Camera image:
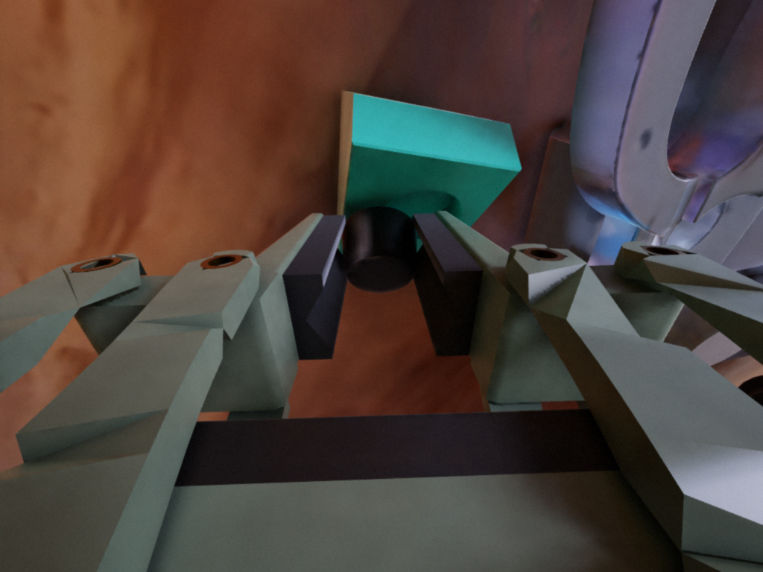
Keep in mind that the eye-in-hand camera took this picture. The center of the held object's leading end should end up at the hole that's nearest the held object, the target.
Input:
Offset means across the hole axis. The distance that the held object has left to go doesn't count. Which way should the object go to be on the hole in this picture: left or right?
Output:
right

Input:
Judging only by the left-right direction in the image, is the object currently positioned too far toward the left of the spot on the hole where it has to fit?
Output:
Yes

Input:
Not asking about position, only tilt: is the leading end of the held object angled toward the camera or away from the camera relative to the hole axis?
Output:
Away

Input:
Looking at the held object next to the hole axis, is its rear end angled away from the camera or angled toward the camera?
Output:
Toward

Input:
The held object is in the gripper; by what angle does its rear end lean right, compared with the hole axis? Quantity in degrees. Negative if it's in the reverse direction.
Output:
+1.7

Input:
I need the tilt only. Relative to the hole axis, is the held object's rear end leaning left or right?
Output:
Right

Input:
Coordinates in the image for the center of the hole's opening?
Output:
(420, 217)

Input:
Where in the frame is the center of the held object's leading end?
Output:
(379, 234)

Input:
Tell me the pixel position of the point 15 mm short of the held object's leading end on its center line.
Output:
(380, 265)

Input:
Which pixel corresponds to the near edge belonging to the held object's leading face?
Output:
(374, 205)

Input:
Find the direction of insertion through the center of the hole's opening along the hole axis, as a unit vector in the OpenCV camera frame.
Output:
[-0.01, -0.93, 0.37]

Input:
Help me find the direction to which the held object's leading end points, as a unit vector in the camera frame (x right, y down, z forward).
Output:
[-0.03, -0.85, 0.52]

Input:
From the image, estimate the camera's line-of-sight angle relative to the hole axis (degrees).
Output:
55.0°

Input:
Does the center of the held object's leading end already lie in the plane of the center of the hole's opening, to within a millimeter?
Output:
No

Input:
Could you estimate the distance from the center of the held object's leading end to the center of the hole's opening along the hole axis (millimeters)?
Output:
7.1 mm

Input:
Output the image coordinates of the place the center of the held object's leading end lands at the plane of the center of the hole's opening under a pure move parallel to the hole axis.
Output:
(378, 218)

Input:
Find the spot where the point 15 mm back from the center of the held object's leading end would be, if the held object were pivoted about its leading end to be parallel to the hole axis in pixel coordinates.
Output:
(379, 269)
